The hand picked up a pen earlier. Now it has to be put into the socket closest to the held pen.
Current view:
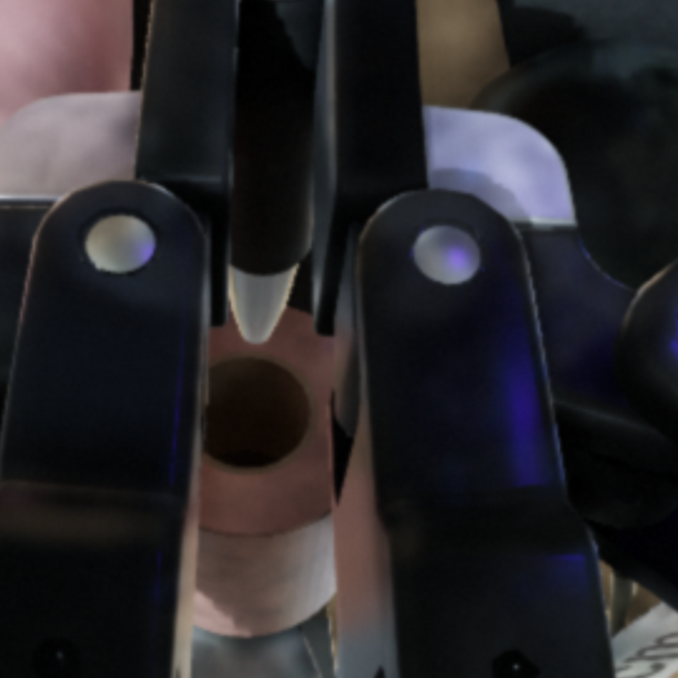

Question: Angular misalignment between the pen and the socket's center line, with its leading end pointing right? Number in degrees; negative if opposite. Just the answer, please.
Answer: -1.1

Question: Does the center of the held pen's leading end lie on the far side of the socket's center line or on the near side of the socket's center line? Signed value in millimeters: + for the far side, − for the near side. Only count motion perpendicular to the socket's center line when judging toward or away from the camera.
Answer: +10

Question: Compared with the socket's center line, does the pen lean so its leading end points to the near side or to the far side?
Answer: Near side

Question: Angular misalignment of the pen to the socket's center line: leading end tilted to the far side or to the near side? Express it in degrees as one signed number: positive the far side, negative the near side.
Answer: -7.4
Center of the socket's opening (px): (247, 411)
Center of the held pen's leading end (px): (255, 332)
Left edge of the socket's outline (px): (184, 408)
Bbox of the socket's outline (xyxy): [184, 357, 310, 468]
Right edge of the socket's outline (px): (310, 413)
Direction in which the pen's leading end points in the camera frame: [-0.08, 0.75, 0.65]
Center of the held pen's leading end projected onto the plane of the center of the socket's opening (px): (255, 345)
